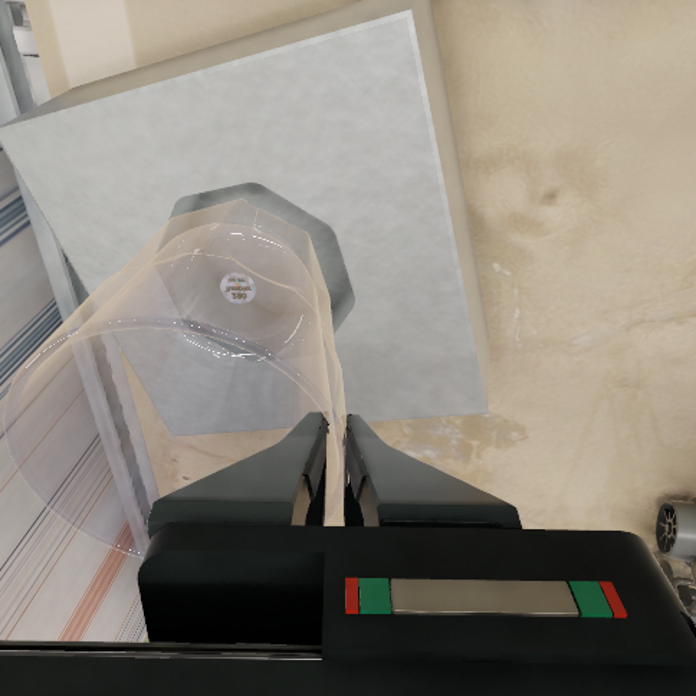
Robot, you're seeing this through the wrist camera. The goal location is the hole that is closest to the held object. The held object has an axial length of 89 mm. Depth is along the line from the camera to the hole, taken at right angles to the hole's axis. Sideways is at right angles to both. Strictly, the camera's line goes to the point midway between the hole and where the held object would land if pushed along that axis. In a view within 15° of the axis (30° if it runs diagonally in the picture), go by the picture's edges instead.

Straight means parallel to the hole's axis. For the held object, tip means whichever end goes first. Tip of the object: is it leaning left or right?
Left.
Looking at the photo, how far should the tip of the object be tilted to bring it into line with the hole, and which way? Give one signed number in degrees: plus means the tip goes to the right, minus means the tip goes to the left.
7°
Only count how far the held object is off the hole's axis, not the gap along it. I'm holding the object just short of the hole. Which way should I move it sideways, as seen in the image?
Right.
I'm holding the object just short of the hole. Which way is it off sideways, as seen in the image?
Left.
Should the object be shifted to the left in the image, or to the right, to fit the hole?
It should be shifted to the right.
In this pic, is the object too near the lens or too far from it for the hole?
Too near
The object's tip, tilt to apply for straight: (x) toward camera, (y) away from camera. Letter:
x
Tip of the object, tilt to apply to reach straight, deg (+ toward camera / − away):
7°
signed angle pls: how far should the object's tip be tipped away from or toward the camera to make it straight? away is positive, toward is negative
-7°
